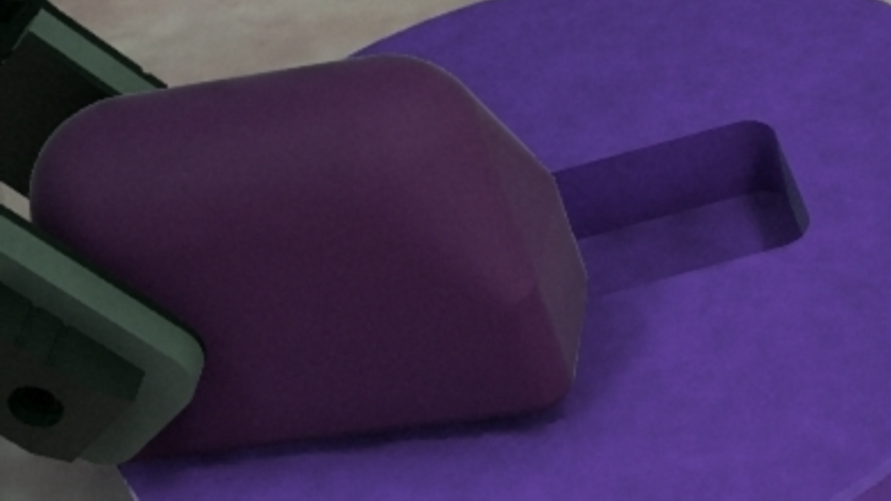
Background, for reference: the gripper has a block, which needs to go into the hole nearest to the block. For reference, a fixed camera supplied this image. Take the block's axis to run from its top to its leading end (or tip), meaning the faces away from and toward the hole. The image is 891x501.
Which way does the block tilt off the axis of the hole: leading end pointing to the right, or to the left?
right
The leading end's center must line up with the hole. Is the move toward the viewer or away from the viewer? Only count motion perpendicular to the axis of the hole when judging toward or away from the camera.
away
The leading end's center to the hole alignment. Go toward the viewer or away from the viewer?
away
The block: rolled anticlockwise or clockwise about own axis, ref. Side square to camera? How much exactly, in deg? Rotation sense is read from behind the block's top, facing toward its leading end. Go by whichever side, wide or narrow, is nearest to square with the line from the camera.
26 degrees clockwise
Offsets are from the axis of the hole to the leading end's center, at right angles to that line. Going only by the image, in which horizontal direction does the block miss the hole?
Leftward
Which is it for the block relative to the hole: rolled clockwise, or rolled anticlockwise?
clockwise
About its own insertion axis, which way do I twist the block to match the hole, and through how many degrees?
Counterclockwise, through 14 degrees.
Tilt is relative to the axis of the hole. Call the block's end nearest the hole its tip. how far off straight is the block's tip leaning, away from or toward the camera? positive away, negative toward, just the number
-2°
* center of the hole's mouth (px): (558, 236)
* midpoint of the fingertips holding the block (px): (152, 289)
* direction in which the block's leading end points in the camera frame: [0.26, 0.79, 0.56]
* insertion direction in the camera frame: [0.22, 0.77, 0.60]
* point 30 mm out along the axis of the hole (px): (504, 56)
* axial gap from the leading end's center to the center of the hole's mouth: 2.1 mm
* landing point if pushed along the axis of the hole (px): (346, 378)
